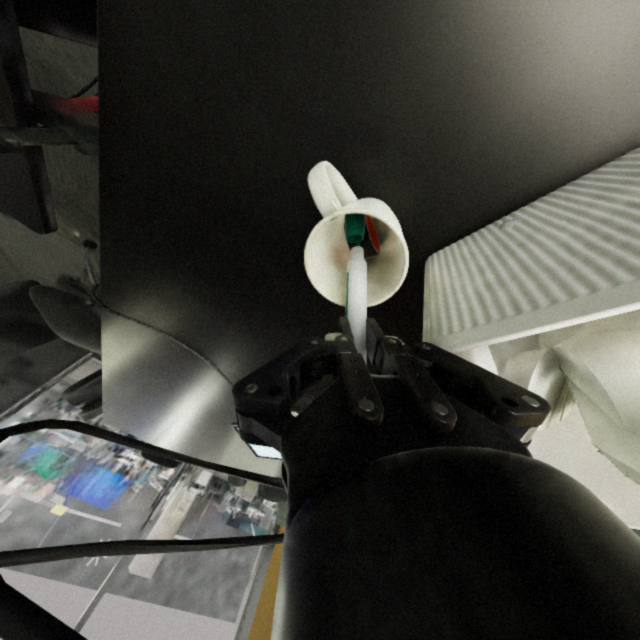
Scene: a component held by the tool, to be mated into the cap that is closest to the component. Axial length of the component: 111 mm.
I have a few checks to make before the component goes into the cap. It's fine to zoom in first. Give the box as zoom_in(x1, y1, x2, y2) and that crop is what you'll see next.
zoom_in(310, 200, 410, 300)
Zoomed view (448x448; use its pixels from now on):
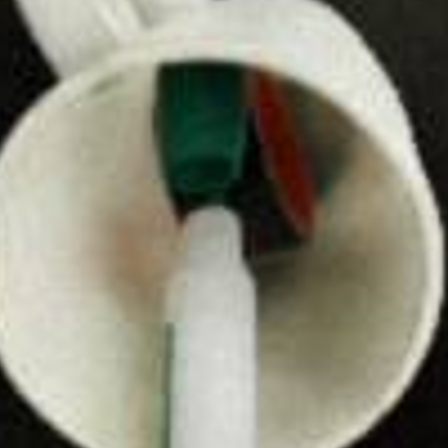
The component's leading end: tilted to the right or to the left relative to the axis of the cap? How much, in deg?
Left, 1°
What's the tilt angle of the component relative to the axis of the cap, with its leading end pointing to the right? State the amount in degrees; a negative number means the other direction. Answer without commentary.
-1
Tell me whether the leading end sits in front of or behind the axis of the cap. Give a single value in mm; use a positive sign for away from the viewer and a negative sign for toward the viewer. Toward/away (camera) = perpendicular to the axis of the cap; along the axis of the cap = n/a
1.8
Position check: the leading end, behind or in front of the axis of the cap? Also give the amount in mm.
Behind, 1.8 mm
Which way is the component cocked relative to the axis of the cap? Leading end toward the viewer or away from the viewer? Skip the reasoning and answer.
Away
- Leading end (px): [211, 190]
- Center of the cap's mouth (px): [200, 172]
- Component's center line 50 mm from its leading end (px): [207, 420]
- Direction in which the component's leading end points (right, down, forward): [0.06, -0.97, 0.22]
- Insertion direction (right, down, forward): [0.05, -0.99, 0.12]
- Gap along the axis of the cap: 3.0 mm
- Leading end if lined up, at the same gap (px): [199, 186]
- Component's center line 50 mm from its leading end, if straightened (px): [203, 428]
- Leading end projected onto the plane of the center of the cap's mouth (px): [212, 176]
